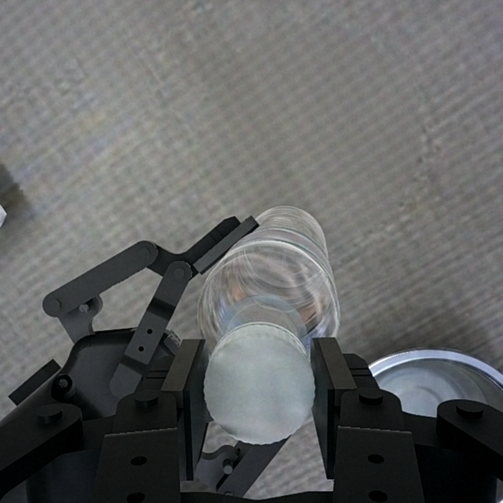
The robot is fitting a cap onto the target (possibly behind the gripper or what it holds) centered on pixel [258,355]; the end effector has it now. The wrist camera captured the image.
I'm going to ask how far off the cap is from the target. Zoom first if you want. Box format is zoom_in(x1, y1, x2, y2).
zoom_in(200, 270, 390, 460)
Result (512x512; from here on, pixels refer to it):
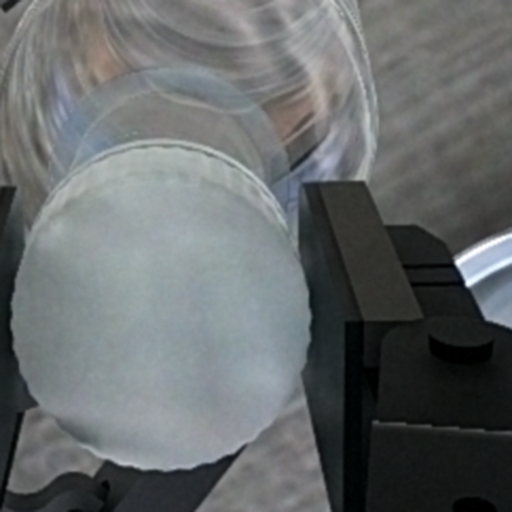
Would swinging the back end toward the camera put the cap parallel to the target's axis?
no
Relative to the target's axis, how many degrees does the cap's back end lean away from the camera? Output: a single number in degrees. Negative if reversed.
-9
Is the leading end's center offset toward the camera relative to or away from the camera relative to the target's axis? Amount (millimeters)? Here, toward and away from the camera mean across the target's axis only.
toward, 0.3 mm
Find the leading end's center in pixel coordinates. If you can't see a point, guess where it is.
(161, 279)
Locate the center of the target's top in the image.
(157, 230)
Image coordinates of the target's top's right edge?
(261, 254)
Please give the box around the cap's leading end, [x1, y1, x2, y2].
[23, 138, 300, 419]
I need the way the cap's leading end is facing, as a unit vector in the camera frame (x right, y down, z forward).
[0.03, -0.04, 1.00]
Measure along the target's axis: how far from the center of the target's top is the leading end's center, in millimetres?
14.2 mm
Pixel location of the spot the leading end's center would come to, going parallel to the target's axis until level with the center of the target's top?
(171, 231)
